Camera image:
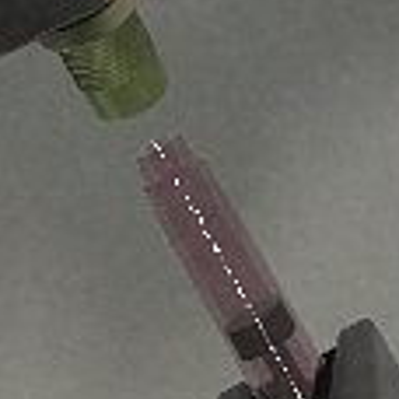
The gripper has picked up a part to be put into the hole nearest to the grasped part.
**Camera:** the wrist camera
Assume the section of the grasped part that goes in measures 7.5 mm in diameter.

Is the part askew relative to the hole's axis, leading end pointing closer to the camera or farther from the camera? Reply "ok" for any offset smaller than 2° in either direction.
Farther

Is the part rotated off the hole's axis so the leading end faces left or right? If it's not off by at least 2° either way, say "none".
none

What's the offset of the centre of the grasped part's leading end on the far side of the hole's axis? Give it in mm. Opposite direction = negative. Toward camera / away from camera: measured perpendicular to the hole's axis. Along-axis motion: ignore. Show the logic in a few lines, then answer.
Leading end at (156, 144), hole at (133, 97)
Gap along the axis ≈ 3.1 mm
Pushed straight in, it lands at (143, 120)
Its miss has a component of 24.6 px closer to the camera
Scale that way ≈ 4.53 px/mm
Offset = 24.6 / 4.53 = 5.4 mm
So: -5.4
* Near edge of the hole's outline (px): (141, 111)
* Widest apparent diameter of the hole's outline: 70 px
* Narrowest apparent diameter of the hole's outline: 32 px
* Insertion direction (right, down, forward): [-0.42, -0.85, -0.33]
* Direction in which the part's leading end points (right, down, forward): [-0.50, -0.87, 0.01]
